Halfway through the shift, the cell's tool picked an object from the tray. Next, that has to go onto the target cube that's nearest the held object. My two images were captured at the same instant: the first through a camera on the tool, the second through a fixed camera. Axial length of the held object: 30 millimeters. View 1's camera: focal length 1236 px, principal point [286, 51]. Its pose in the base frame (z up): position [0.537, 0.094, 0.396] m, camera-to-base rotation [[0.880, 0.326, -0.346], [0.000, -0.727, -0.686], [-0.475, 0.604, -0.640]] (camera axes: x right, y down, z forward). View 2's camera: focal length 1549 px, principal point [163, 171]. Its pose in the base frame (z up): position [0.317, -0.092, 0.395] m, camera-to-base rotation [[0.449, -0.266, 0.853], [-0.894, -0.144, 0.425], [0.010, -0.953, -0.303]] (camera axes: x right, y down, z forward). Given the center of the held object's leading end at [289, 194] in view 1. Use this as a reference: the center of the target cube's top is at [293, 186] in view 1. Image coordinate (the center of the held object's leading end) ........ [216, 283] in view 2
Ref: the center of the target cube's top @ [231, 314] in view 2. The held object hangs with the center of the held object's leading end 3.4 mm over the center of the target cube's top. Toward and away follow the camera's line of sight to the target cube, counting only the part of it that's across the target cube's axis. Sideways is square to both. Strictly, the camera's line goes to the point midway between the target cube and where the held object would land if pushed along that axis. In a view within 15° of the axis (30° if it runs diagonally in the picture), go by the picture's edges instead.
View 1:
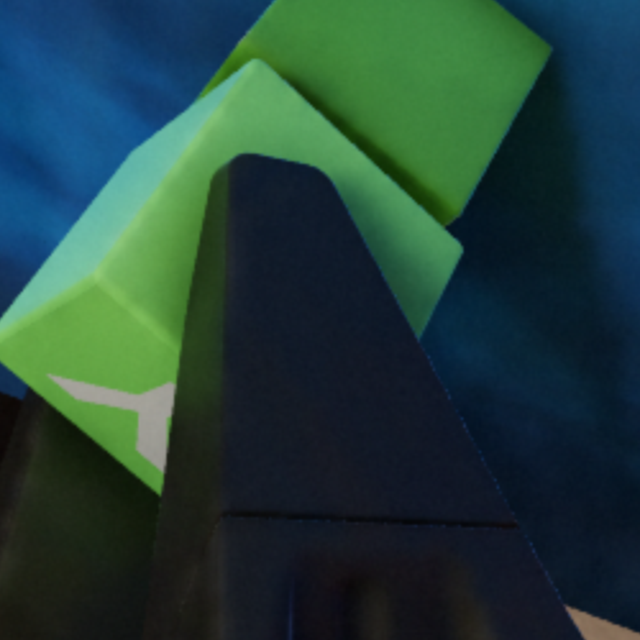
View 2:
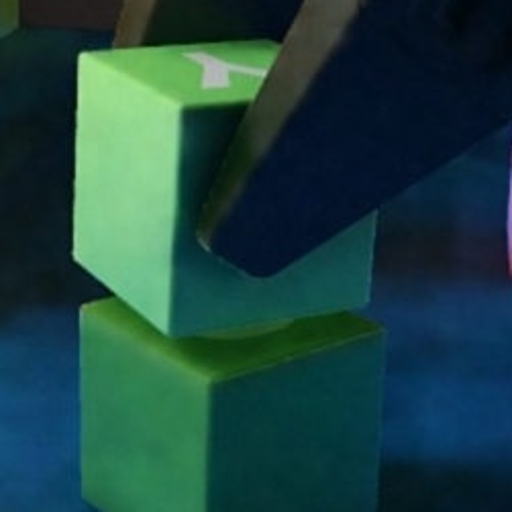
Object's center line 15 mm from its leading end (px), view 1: [223, 297]
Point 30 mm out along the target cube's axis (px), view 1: [150, 391]
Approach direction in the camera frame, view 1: [0.48, -0.60, 0.64]
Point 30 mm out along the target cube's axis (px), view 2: [236, 98]
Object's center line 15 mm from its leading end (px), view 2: [222, 177]
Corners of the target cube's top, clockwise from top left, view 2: [76, 302], [249, 258], [391, 326], [209, 381]
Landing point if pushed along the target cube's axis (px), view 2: [215, 306]
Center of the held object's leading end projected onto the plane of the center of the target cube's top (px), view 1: [303, 174]
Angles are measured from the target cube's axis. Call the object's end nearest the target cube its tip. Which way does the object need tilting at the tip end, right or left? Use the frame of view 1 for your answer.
Right
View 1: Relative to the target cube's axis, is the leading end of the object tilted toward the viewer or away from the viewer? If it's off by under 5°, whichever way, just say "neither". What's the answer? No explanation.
neither
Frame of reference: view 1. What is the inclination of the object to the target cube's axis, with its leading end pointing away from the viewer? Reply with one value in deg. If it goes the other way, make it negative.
-1.1
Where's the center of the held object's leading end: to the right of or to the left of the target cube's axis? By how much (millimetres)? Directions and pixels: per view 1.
Right, 0.2 mm
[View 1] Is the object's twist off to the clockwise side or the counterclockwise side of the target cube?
clockwise
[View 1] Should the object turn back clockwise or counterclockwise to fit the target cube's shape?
counterclockwise
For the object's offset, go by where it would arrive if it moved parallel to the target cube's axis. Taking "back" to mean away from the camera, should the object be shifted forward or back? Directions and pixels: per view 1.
back
